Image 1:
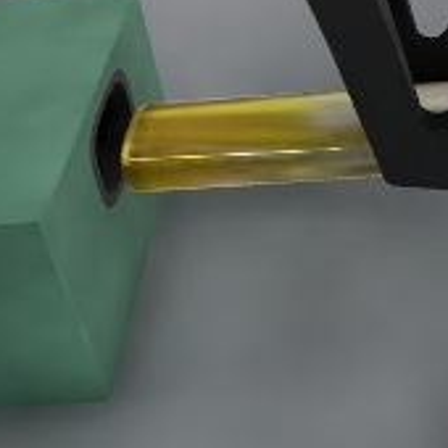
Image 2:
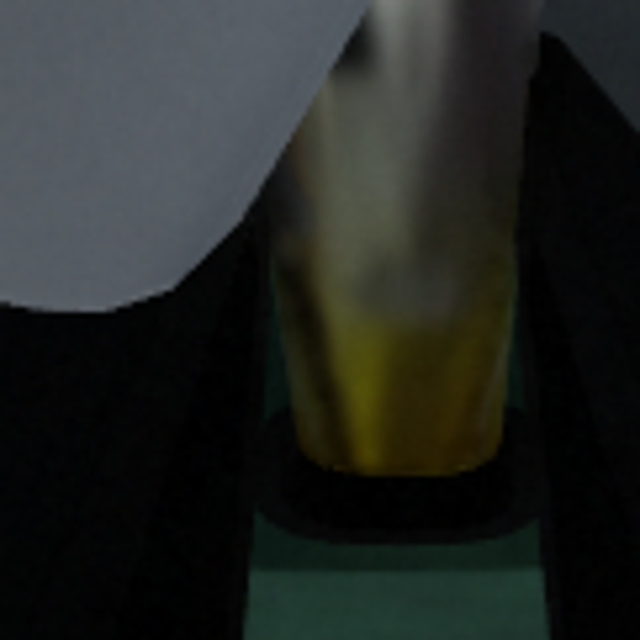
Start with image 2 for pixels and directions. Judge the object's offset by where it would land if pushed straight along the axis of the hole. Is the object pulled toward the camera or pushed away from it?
pushed

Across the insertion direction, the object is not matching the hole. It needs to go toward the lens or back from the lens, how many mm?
Toward the lens, 2.6 mm.

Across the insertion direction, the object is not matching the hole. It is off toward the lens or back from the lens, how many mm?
Back from the lens, 2.6 mm.
